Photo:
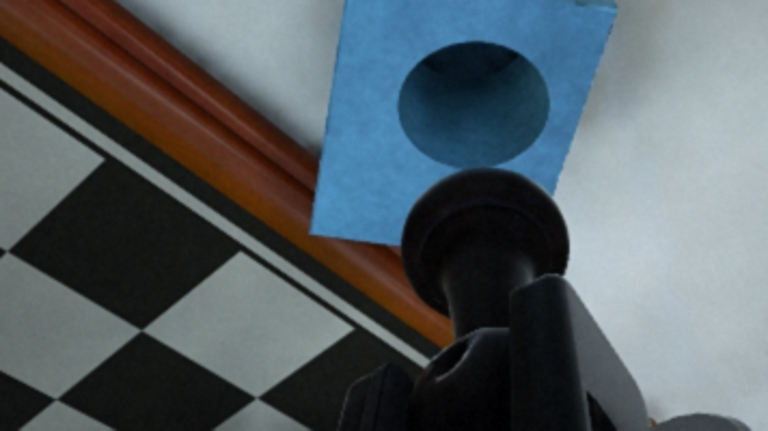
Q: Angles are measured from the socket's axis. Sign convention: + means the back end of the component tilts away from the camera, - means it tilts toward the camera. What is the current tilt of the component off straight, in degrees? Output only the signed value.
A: -11
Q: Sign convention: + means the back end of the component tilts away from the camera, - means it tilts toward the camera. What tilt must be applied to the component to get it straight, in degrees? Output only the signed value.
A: +11
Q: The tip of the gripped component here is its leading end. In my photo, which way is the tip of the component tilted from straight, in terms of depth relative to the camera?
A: Away from the camera
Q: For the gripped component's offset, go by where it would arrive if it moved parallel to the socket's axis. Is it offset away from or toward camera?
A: Away
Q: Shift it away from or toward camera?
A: Toward
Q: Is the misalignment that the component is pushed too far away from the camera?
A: Yes
